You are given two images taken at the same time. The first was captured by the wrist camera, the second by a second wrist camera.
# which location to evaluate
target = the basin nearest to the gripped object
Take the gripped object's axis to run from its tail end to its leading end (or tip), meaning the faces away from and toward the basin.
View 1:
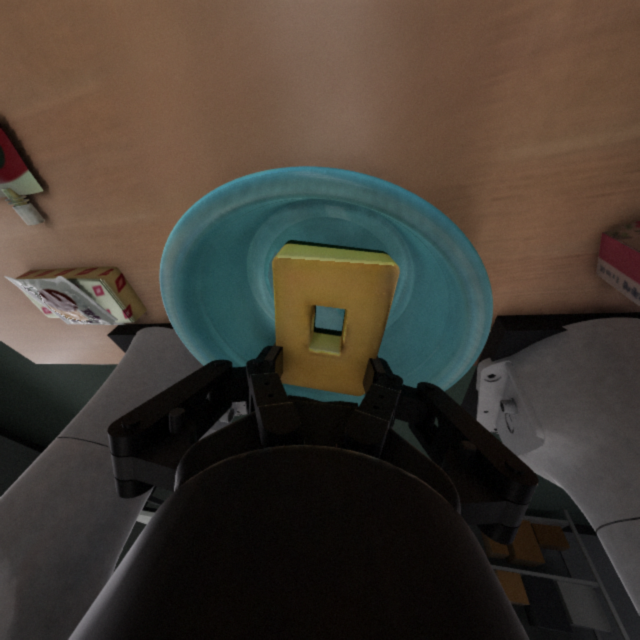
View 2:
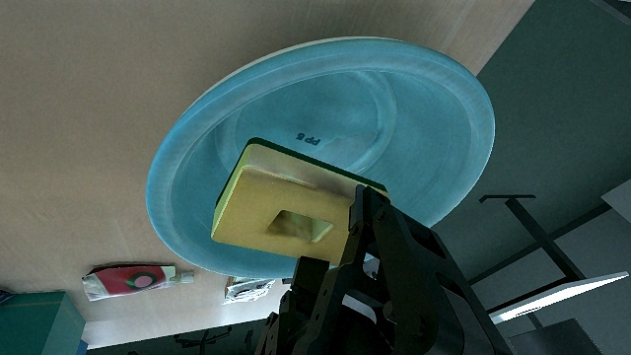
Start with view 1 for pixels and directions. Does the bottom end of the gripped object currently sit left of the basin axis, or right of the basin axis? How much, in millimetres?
right, 7.4 mm

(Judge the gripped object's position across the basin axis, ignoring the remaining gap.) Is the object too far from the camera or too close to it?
Too close to the camera, by 34.0 mm.

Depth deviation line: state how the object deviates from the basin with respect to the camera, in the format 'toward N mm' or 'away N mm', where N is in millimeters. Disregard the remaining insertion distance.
toward 34.0 mm

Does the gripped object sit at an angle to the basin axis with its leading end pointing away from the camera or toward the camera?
away

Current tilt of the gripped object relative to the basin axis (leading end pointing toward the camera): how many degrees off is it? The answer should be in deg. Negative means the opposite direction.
-8.5
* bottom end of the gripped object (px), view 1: (330, 313)
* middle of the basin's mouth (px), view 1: (316, 335)
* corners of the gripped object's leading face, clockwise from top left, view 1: (284, 238), (392, 250), (364, 369), (286, 358)
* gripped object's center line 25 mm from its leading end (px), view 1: (326, 334)
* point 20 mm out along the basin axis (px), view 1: (311, 353)
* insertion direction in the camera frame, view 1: [0.15, -0.66, 0.74]
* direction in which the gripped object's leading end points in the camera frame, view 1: [0.12, -0.55, 0.83]
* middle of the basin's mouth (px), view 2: (330, 201)
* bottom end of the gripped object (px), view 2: (302, 195)
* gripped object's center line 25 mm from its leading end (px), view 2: (305, 225)
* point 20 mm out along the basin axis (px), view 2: (336, 223)
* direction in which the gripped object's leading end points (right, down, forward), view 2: [-0.10, -0.69, 0.71]
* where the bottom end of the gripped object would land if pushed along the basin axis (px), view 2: (300, 185)
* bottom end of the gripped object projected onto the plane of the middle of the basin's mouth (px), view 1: (331, 306)
